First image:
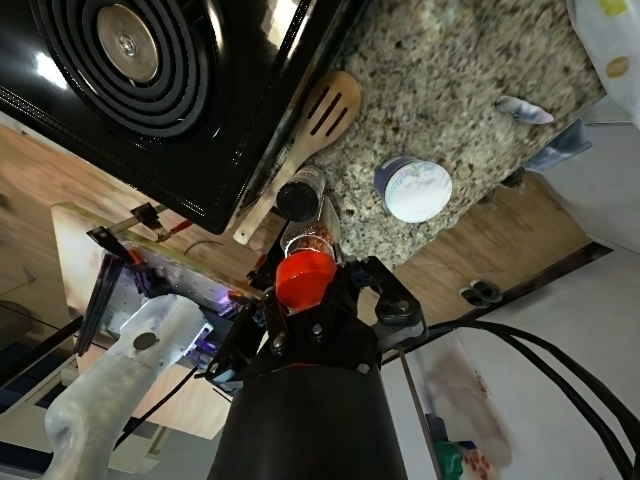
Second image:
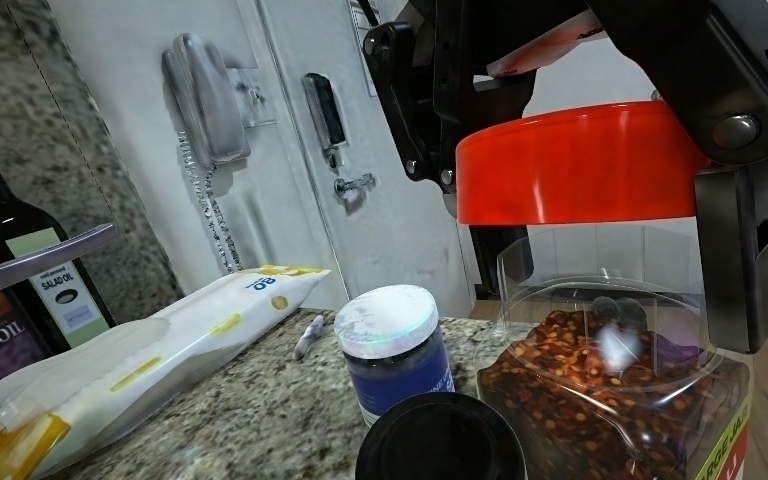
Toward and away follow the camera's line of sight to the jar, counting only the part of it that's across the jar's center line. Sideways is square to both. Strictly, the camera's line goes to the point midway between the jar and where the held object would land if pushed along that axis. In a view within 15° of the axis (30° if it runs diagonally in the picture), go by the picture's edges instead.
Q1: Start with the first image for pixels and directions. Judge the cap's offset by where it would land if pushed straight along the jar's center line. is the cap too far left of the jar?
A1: no
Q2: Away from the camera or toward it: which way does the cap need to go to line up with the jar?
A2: away
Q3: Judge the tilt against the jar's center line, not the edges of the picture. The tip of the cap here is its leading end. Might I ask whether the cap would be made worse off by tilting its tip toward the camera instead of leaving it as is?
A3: Yes
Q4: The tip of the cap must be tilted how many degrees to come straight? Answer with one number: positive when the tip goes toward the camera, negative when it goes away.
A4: -9°
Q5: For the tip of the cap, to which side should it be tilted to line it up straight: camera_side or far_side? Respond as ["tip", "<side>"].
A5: ["tip", "far_side"]
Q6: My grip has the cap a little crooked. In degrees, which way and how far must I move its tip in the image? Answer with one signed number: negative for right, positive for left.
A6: -15°
